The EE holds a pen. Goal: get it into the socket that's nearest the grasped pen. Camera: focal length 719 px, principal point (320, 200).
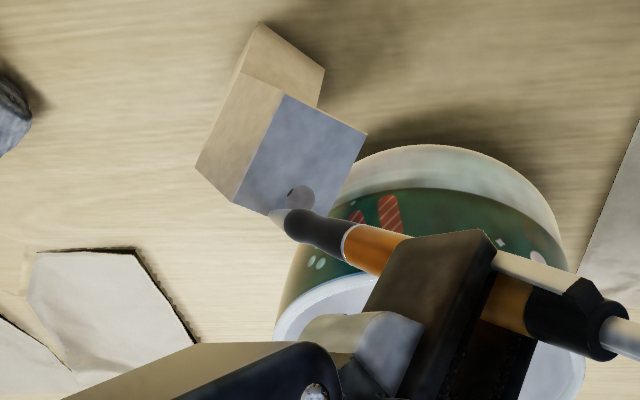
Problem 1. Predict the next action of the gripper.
Tilt the pen's tail end 5° left and 9° down in the image, pivoting on its leading end. Move the pen 1.07 cm right and 0.28 cm up in the image. Then guide it straight in.

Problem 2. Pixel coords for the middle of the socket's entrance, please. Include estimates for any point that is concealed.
(300, 200)

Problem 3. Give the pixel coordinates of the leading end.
(271, 214)

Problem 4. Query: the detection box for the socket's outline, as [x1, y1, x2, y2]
[285, 185, 314, 215]

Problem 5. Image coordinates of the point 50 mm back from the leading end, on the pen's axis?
(354, 243)

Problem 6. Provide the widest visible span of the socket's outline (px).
32 px

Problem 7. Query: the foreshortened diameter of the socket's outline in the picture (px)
28 px

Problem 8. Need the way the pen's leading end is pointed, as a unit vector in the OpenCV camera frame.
[-0.49, -0.13, 0.86]

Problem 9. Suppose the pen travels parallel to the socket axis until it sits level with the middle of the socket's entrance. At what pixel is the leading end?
(269, 213)

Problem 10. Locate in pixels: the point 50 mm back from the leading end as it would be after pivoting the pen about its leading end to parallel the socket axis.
(340, 274)

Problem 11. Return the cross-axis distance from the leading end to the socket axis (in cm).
1.10 cm
